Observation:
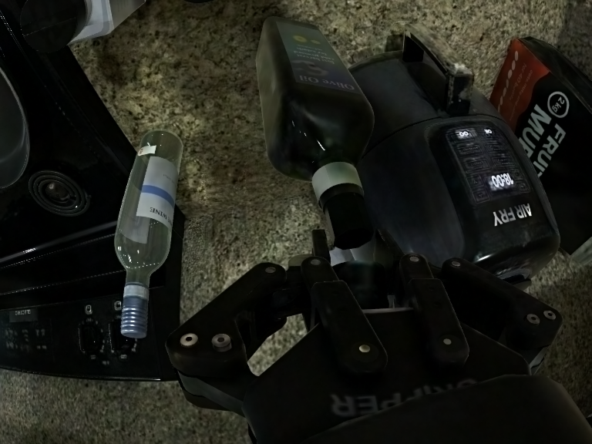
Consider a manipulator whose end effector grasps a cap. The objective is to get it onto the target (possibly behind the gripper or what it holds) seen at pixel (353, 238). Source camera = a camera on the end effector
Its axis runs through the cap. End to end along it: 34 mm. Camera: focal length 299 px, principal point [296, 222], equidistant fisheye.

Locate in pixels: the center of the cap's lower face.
[354, 273]
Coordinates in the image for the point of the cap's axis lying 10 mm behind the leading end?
[356, 291]
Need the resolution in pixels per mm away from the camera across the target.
0.8
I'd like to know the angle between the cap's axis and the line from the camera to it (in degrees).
67°
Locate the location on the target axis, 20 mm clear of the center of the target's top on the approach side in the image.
[362, 268]
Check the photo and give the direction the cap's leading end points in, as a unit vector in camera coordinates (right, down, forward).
[0.01, -0.84, 0.55]
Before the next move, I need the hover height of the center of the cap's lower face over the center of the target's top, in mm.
27.0 mm
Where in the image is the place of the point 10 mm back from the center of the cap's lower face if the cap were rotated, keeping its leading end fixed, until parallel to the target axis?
[359, 290]
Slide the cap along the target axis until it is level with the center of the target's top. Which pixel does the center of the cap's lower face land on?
[343, 229]
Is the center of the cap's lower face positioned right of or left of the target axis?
Left
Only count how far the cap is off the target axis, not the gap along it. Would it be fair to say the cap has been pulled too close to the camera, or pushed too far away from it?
pulled
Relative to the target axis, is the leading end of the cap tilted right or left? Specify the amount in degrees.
Right, 9°
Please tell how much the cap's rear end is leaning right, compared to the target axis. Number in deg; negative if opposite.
-9
